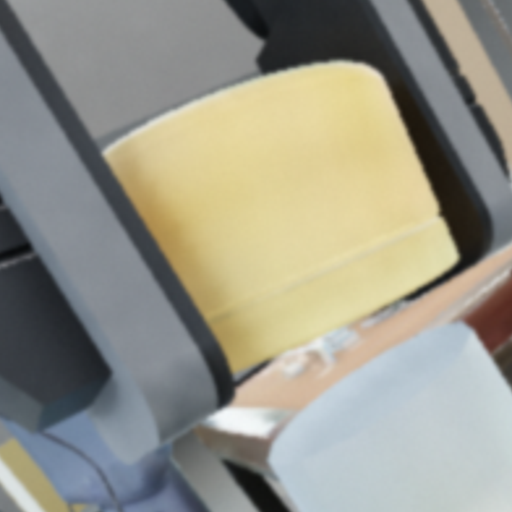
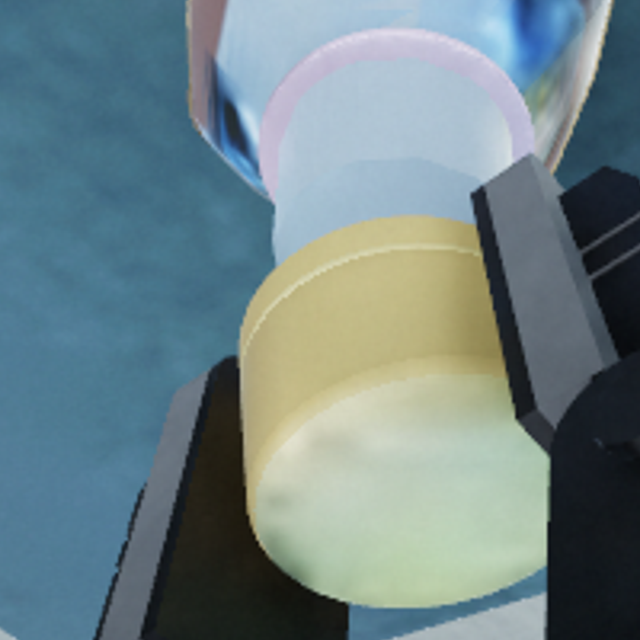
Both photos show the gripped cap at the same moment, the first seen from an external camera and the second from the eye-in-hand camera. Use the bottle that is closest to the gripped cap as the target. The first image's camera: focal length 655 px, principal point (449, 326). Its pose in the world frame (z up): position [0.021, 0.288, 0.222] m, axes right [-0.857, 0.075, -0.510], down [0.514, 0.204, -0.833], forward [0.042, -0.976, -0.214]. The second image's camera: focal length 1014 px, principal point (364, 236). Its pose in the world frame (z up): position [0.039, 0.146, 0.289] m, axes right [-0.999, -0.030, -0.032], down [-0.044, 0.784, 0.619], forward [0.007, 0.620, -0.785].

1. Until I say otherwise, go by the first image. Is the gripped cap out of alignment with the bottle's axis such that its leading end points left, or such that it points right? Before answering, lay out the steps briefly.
Leading end at (321, 318)
20 mm back along its center line: (236, 139)
If it were straight, that would be at (210, 150)
The difference has a component of 28.1 px right
At about 10.09 px/mm, that's 28.1 / 10.09 = 2.8 mm
Its back end leans asin(2.8 / 20) = 8° that way, so its leading end points left
Answer: Left

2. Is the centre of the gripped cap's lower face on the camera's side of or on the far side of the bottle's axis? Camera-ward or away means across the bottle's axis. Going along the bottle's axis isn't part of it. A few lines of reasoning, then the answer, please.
The first image: leading end at (321, 318), bottle at (369, 387)
The second image: leading end at (397, 342), bottle at (396, 260)
Let g be the gap along the axis, d the offset away from the first image's camera, and s the offset to the right in the first image
s ≈ -0.2 mm
In the first image it looks 9.0 mm out along the axis: 0.97 g + 0.23 d = 9.0
In the second image it looks 8.4 mm out along the axis: 0.64 g - 0.76 d - 0.12 s = 8.4
Solving: g = 9.9 mm, d = -2.7 mm
Answer: Camera's side

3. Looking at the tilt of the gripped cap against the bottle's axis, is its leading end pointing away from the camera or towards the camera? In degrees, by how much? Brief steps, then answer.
If it were straight, the gripped cap would be seen about 84° from end-on
It's seen about 85° from end-on
Its back end leans 85 - 84 = 1° away from the camera, so its leading end points towards the camera
Answer: Towards, 1 degree
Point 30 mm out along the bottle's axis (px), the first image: (214, 152)
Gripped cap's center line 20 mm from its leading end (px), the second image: (427, 497)
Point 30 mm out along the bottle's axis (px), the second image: (393, 485)
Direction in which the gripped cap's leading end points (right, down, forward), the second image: [-0.10, -0.59, 0.80]
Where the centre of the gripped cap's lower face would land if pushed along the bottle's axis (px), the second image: (398, 279)
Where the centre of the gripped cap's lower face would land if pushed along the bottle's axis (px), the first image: (371, 393)

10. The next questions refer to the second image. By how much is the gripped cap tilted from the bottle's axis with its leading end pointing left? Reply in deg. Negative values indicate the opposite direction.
8
